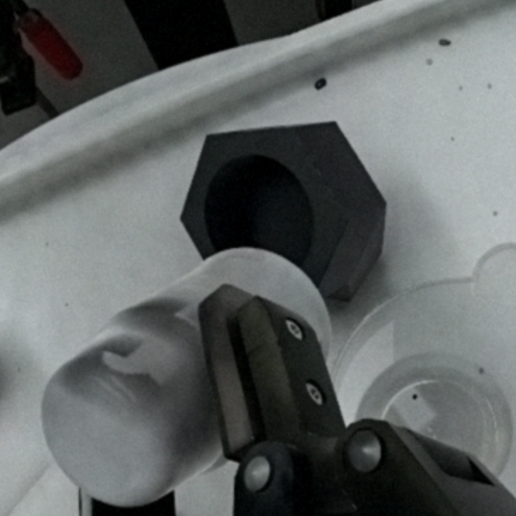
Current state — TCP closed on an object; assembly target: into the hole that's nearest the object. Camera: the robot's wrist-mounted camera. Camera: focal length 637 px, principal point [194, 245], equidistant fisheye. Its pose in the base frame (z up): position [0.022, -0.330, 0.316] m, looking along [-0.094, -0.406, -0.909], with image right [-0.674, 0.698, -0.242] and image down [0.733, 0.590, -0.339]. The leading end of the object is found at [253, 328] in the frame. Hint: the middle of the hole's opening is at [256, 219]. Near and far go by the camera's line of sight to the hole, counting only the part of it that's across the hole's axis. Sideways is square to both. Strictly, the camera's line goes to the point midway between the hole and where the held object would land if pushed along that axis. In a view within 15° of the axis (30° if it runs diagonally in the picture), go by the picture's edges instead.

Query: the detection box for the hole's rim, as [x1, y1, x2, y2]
[204, 154, 313, 282]

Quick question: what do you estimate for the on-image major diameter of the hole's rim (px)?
130

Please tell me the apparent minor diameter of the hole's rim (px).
106

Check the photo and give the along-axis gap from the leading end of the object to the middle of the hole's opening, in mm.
48

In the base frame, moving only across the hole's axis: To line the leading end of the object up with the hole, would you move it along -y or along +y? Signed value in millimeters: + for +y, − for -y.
-35

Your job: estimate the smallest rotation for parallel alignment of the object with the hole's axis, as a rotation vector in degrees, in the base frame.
[5, 8, -5]

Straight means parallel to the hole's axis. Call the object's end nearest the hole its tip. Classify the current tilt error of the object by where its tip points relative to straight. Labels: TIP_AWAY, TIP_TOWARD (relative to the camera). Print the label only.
TIP_AWAY

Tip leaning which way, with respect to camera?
Away from the camera.

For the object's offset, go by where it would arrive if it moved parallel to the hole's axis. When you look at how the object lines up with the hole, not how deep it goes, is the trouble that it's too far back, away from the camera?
No

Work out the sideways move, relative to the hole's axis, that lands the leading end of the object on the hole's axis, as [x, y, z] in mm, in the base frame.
[0.0, -34.9, 0.0]
